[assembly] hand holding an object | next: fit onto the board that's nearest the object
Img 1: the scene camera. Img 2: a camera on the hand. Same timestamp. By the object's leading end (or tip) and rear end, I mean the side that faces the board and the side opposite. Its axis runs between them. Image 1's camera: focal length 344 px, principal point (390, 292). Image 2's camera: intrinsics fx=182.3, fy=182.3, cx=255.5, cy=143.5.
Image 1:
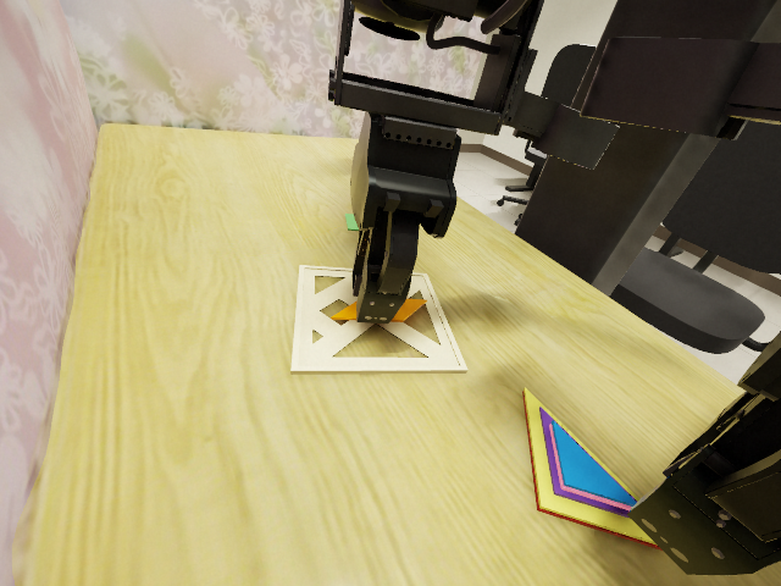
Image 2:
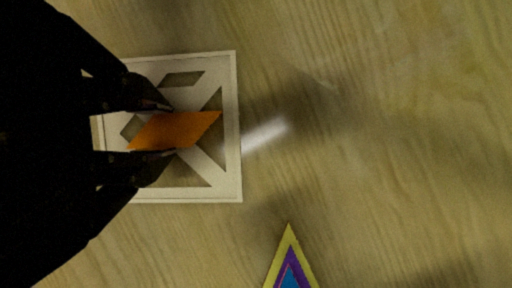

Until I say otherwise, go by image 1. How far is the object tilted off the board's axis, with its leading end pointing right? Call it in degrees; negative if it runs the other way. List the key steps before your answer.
Leading end at (382, 309)
10 mm back along its center line: (384, 301)
If it were straight, that would be at (384, 300)
The difference has a component of 0.1 px right
At about 1.16 px/mm, that's 0.1 / 1.16 = 0.1 mm
Its rear end leans asin(0.1 / 10) = 1° that way, so its leading end points left
Final answer: -1

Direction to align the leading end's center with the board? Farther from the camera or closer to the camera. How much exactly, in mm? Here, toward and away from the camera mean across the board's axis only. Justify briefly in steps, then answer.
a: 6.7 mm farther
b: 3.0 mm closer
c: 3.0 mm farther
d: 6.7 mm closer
Image 1: leading end at (382, 309), board at (373, 312)
Image 2: leading end at (173, 130), board at (167, 131)
Let g be the gap along the axis, d the offset away from image 1's camera, and s the offset to the right in image 1
s ≈ 7.0 mm
In image 1 it looks 4.1 mm out along the axis: 0.77 g + 0.64 d - 0.01 s = 4.1
In image 2 it looks -1.0 mm across the axis (down is positive): -0.96 d + 0.27 s = -1.0
Solving: g = 2.9 mm, d = 3.0 mm
Final answer: b

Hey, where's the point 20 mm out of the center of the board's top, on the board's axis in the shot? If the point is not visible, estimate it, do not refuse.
(377, 294)

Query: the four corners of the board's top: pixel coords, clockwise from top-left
(304, 268), (423, 276), (460, 367), (297, 368)

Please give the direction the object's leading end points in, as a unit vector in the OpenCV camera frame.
[-0.19, 0.78, 0.59]

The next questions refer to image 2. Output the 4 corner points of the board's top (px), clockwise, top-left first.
(97, 65), (230, 55), (237, 198), (112, 198)

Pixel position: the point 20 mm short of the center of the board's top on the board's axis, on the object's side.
(153, 132)

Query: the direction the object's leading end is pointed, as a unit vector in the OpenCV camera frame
[0.08, -0.10, 0.99]

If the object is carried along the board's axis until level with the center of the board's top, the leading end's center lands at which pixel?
(175, 130)

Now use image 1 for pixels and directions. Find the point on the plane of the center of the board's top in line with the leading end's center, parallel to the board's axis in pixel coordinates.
(382, 312)
